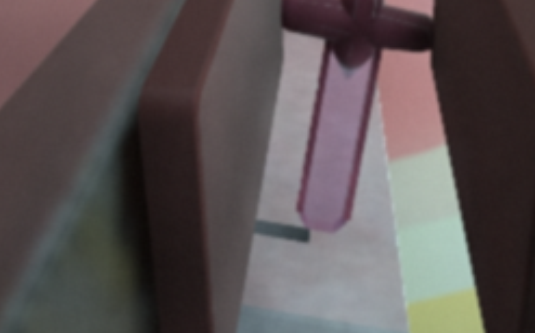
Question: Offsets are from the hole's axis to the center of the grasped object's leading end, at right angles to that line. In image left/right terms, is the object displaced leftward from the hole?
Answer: No
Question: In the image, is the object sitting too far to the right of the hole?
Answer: Yes
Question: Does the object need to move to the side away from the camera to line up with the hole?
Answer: Yes
